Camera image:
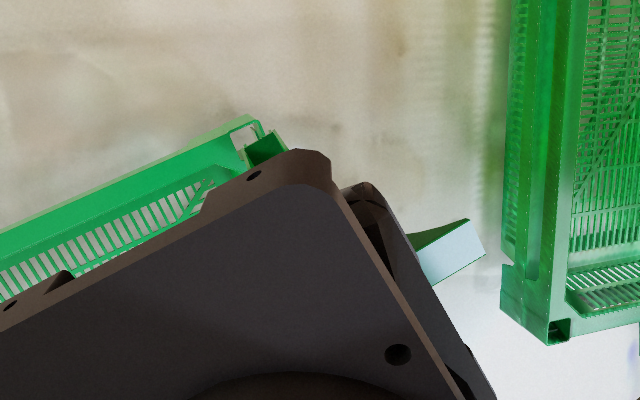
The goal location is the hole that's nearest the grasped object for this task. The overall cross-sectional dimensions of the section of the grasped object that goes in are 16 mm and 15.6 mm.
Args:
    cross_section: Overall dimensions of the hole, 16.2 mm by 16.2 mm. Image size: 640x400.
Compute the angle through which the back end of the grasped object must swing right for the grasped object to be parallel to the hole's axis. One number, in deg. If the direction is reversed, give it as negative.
4
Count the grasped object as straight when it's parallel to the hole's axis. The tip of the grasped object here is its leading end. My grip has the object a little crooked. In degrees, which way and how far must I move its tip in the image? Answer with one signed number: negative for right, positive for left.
4°
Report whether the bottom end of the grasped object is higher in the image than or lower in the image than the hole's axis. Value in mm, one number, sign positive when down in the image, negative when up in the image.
1.6
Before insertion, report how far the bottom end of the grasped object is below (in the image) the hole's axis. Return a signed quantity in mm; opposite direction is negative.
1.6
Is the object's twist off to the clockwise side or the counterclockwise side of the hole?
counterclockwise
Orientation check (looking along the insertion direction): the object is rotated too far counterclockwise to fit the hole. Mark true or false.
True
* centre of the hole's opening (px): (249, 141)
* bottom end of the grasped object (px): (264, 150)
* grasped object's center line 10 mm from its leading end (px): (266, 154)
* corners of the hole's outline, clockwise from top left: (228, 134), (257, 121), (268, 149), (241, 161)
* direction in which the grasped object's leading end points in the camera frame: [-0.21, -0.31, 0.93]
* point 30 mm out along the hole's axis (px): (259, 152)
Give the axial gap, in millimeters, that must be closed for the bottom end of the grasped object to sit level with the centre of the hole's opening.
Can't tell exactly from nearly end-on: roughly 0 to 24 mm. A side view would help.
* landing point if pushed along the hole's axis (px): (258, 144)
